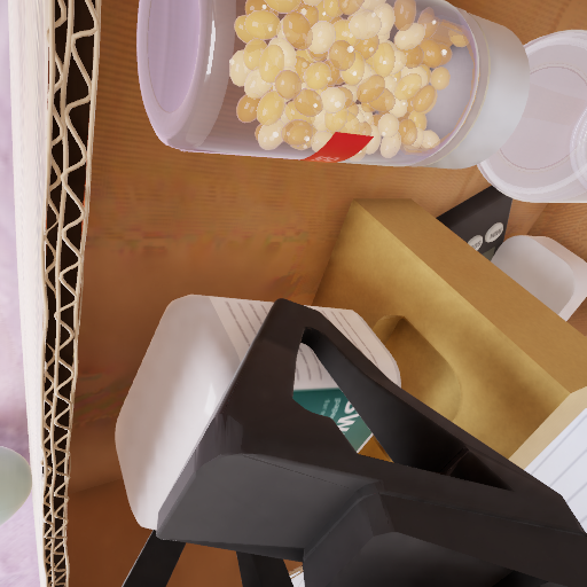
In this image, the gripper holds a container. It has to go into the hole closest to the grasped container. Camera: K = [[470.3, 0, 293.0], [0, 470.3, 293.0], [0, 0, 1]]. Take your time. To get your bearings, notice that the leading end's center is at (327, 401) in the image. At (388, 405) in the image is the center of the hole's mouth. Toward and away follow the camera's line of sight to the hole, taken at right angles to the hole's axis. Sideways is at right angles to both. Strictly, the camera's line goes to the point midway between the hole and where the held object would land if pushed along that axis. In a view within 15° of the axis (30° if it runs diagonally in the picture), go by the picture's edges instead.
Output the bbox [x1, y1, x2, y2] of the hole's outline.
[335, 315, 460, 490]

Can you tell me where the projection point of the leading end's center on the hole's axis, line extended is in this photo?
(343, 420)

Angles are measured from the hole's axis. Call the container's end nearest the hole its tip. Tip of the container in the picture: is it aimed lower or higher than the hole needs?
lower

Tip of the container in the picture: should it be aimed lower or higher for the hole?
higher

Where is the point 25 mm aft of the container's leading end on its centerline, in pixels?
(268, 406)

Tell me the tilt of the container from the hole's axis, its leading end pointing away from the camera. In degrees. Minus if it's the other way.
10

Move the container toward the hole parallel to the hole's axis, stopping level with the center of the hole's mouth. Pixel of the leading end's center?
(371, 388)

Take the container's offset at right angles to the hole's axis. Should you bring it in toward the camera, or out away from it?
In toward the camera

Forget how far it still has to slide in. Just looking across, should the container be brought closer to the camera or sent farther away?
closer

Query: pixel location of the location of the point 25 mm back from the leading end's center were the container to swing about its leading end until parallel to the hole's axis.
(264, 420)

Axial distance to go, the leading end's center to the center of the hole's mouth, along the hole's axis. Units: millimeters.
20.5 mm

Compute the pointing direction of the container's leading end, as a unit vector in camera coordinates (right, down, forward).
[0.77, 0.09, 0.63]
